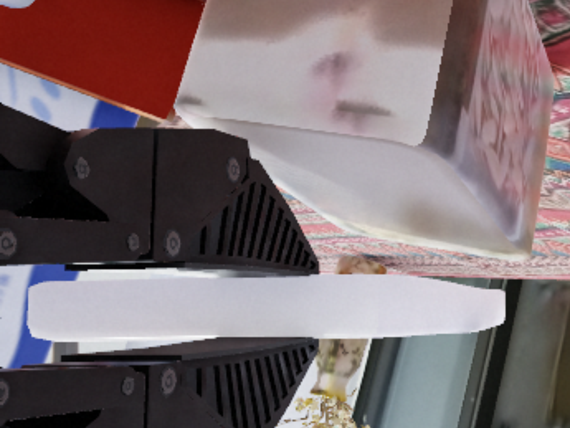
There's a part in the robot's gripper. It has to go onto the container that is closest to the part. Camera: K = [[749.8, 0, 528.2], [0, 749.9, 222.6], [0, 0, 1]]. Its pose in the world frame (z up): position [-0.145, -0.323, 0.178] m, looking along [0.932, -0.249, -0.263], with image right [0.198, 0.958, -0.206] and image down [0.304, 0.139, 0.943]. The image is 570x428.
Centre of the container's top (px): (380, 199)
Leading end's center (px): (305, 282)
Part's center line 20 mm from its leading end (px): (305, 335)
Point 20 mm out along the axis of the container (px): (368, 245)
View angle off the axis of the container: 76°
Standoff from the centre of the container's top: 4.17 cm
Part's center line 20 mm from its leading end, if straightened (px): (290, 333)
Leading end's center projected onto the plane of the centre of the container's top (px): (335, 182)
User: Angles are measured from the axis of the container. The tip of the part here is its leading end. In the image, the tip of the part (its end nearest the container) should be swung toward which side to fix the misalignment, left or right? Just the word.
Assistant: right
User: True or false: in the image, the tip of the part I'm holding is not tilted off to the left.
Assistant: False
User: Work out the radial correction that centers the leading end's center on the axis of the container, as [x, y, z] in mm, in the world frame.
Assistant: [15.7, 13.4, 0.0]
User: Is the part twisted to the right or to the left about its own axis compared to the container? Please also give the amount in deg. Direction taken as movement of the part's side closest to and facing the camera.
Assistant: Right, 4°
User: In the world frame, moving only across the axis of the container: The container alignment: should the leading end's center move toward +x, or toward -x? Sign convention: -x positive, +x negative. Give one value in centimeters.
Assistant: -1.57
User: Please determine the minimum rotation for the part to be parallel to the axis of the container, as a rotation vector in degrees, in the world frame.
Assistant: [11, -12, 0]
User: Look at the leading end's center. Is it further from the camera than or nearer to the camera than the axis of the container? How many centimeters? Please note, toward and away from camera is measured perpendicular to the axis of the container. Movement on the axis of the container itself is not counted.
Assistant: Unclear from this view: somewhere between 1.00 cm nearer and 0.20 cm further. A closer look or another angle would help.
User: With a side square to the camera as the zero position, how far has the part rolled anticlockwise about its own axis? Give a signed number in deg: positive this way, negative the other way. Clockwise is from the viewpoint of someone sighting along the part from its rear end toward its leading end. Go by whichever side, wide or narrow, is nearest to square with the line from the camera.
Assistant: 25
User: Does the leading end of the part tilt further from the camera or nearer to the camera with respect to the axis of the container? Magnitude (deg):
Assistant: Nearer, 5°
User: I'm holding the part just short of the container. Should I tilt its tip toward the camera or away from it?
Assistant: Away from the camera.
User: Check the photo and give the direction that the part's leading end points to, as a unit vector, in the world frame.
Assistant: [-0.20, -0.19, -0.96]
